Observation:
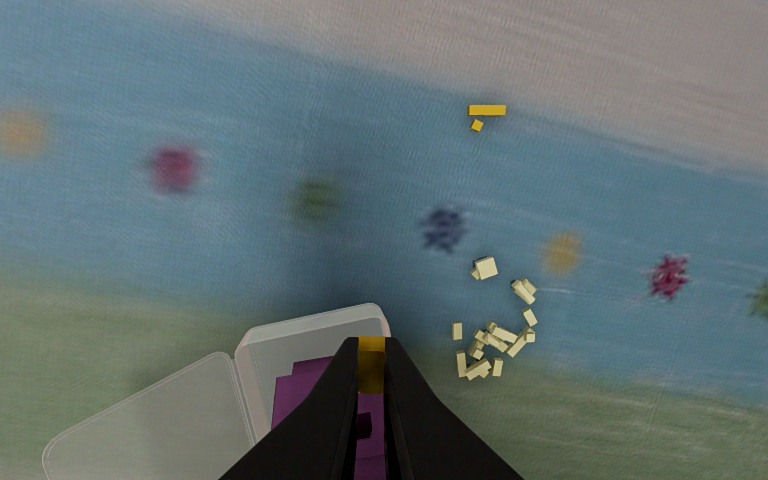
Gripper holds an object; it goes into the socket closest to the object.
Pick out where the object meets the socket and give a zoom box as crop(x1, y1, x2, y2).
crop(260, 270, 470, 480)
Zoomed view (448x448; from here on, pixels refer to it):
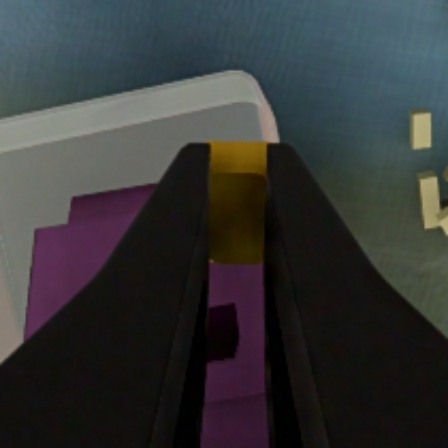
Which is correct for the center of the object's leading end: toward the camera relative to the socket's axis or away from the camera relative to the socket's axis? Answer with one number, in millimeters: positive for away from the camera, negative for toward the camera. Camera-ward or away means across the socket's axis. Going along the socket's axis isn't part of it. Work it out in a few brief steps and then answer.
Leading end at (237, 253), socket at (195, 336)
Gap along the axis ≈ 24.1 mm
Pushed straight in, it lands at (253, 376)
Its miss has a component of 51.0 px toward the camera
Scale that way ≈ 6.18 px/mm
Offset = 51.0 / 6.18 = 8.3 mm
Answer: -8.3
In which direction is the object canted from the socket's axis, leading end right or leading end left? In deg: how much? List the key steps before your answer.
Leading end at (237, 253)
10 mm back along its center line: (238, 194)
If it were straight, that would be at (229, 195)
The difference has a component of 8.7 px right
At about 8.36 px/mm, that's 8.7 / 8.36 = 1.0 mm
Its tail end leans asin(1.0 / 10) = 6° that way, so its leading end points left
Answer: Left, 6°
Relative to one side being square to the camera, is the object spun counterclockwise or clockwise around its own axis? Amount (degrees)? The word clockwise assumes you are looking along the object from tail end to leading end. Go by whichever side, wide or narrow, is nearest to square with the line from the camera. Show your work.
Across its leading end, its midline runs from (204, 252) to (269, 254)
Square to the camera, that would run from (204, 253) to (269, 253)
So it's rolled about 1° clockwise
Answer: Clockwise, 1°
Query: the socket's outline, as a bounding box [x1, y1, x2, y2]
[151, 302, 239, 369]
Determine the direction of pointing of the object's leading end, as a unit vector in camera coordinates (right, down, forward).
[-0.03, 0.88, 0.48]
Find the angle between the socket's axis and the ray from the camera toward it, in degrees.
38°
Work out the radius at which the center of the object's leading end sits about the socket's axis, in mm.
10.9 mm
